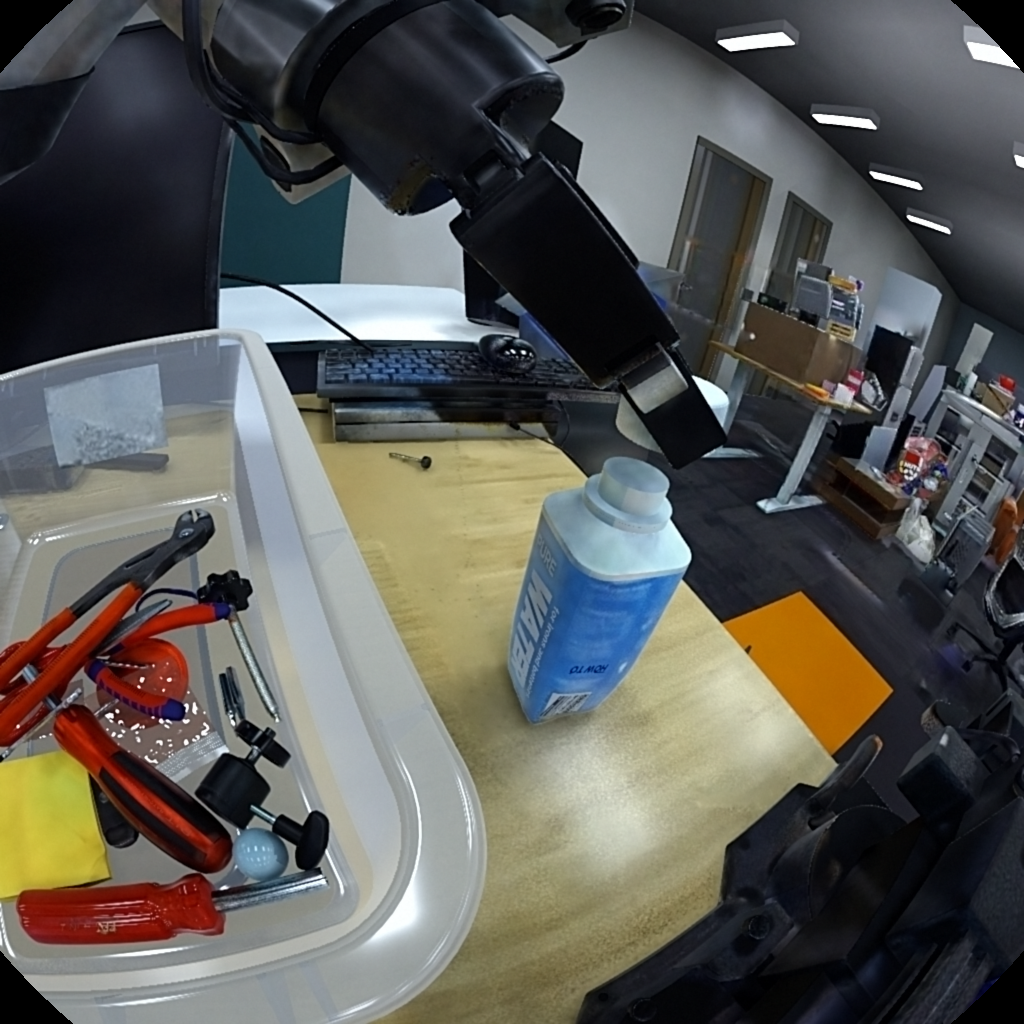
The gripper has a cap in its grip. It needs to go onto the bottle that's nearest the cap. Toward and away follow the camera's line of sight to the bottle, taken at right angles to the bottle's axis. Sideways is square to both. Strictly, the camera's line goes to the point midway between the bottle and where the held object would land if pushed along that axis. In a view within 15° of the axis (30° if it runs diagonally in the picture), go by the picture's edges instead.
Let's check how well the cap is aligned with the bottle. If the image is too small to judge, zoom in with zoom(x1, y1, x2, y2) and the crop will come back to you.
zoom(570, 380, 750, 560)
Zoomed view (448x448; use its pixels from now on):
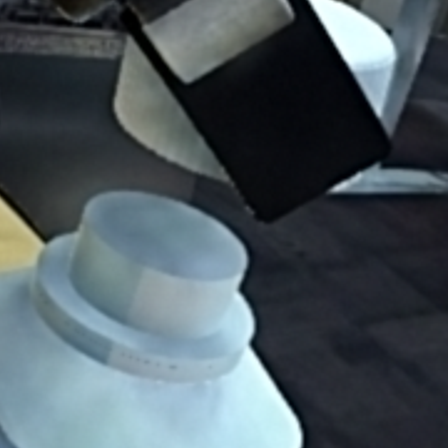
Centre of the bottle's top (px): (167, 233)
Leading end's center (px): (240, 132)
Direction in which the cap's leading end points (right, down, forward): [-0.08, 0.82, 0.57]
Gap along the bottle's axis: 20 mm
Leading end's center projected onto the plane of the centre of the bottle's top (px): (200, 242)
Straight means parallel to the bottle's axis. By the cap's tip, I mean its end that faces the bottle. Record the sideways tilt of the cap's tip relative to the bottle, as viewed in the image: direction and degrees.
Right, 5°
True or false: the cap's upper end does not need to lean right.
false
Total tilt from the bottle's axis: 6 deg
